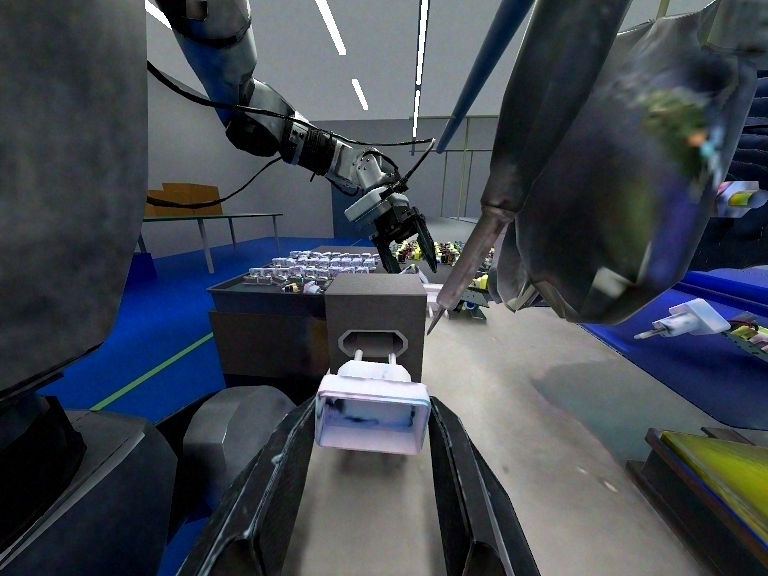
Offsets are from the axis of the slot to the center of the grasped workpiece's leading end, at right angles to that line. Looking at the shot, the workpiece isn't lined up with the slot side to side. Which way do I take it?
Left
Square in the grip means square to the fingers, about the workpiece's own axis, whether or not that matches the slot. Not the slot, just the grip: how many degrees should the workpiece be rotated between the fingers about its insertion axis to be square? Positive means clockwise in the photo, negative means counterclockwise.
-4°
